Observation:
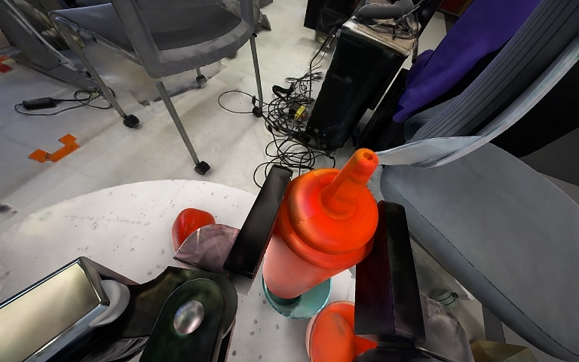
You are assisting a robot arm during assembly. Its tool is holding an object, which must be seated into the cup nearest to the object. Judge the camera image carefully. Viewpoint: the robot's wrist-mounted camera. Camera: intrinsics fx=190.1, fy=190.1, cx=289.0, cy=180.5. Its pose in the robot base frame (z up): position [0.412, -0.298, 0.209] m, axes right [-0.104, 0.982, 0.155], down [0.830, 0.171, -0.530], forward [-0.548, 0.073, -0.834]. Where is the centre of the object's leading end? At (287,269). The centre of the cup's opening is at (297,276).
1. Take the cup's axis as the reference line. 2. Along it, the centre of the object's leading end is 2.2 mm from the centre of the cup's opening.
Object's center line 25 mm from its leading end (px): (294,263)
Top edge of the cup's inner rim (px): (297,242)
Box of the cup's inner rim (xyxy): [264, 243, 330, 317]
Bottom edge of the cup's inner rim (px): (298,318)
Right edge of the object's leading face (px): (311,270)
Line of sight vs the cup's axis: 13°
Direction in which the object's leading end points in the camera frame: [-0.17, 0.53, 0.83]
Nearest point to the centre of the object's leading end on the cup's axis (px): (298,276)
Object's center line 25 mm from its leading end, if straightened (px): (294,263)
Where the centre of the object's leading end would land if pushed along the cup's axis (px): (287,269)

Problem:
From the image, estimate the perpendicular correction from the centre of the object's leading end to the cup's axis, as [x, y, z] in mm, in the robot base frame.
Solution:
[3.5, 7.8, 0.0]

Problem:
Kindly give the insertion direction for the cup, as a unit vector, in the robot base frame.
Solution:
[0.00, 0.00, -1.00]

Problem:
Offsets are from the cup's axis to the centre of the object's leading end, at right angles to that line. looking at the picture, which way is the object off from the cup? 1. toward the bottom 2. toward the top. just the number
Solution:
2

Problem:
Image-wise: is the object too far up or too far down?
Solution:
Too far up

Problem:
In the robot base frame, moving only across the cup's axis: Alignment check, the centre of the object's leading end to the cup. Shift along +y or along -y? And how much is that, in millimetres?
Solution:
7.8 mm +y

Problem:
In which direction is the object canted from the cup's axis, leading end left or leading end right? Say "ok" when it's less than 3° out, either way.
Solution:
ok

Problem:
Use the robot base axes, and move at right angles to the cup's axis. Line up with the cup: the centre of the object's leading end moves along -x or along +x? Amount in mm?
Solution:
3.5 mm +x
